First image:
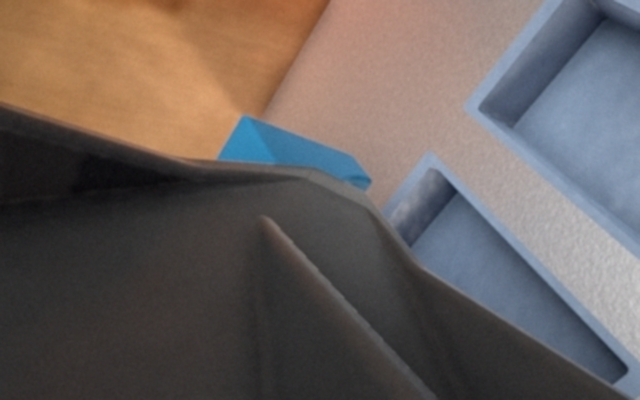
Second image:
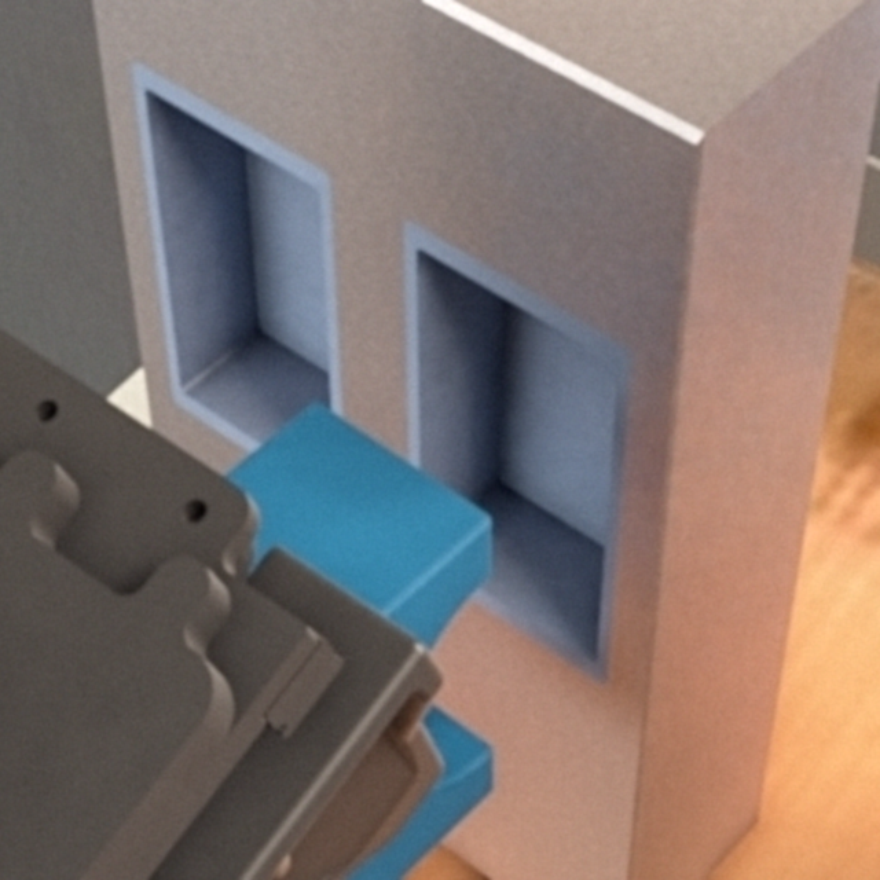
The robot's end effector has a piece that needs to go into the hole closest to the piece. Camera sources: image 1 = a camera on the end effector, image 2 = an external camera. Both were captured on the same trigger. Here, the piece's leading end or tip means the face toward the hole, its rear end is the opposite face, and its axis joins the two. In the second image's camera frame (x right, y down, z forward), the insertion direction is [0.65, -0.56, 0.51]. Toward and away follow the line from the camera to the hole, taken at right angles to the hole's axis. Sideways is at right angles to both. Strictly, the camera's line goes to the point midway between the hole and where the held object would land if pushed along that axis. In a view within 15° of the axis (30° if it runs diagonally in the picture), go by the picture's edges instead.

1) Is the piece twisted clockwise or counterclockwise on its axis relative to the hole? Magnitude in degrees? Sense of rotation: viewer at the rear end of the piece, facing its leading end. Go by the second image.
0 degrees
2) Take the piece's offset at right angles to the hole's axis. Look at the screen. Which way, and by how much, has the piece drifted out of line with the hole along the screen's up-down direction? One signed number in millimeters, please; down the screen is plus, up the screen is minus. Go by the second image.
+4.7 mm
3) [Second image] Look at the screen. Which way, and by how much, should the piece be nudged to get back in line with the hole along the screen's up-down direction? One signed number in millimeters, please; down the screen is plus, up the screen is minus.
-4.7 mm
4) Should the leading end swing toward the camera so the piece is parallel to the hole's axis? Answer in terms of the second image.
No
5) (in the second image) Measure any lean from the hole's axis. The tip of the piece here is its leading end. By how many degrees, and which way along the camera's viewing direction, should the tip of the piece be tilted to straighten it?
2° away from the camera
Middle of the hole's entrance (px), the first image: (464, 299)
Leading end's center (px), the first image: (376, 294)
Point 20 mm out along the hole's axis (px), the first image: (411, 295)
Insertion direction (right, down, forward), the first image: [0.73, 0.17, 0.66]
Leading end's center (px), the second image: (409, 603)
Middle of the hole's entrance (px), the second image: (510, 465)
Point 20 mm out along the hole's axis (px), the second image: (414, 550)
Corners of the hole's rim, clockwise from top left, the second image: (415, 245), (618, 364), (596, 665), (421, 549)
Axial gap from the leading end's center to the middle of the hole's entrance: 25.2 mm
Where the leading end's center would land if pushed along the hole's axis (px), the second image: (530, 493)
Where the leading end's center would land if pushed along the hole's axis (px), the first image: (446, 299)
